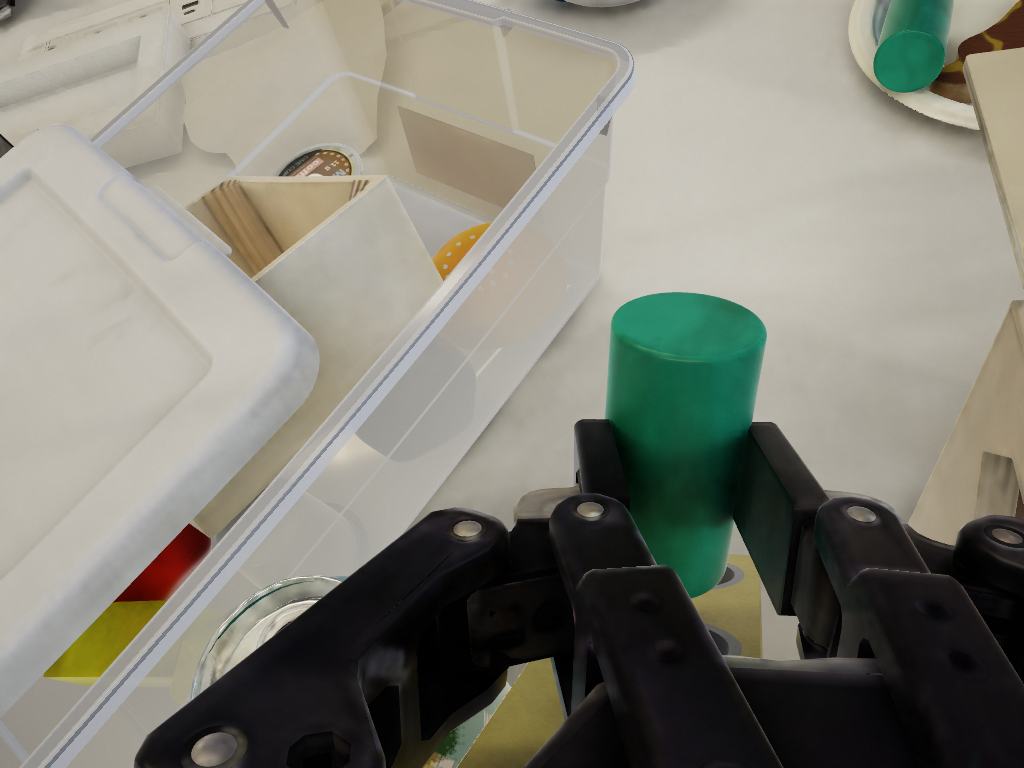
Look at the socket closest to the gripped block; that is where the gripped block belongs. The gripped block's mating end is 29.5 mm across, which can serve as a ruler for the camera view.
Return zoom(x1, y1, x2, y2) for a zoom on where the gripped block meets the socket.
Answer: zoom(470, 180, 960, 670)
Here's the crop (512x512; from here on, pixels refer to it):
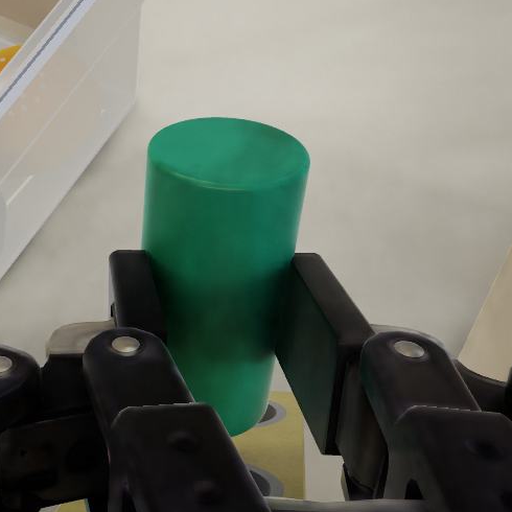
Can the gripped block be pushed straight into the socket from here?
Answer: Not yet. Swing the gripped block's back end 6 deg to the left and 27 deg further from the camera, pivoting on its leading end. Shift the gripped block 0.7 mm to the left and 5.3 mm nearer to the camera. Then push it straight in.
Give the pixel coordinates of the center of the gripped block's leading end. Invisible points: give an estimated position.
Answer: x=199, y=392
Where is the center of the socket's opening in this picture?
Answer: x=197, y=484
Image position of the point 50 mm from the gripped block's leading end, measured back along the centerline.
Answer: x=221, y=193
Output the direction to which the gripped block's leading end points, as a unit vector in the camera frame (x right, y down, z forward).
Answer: [0.01, 0.86, 0.51]
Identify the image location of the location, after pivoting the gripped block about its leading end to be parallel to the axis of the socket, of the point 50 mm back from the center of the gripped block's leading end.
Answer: x=194, y=164
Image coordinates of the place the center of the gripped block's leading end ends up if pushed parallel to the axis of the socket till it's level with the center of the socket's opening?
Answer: x=200, y=475
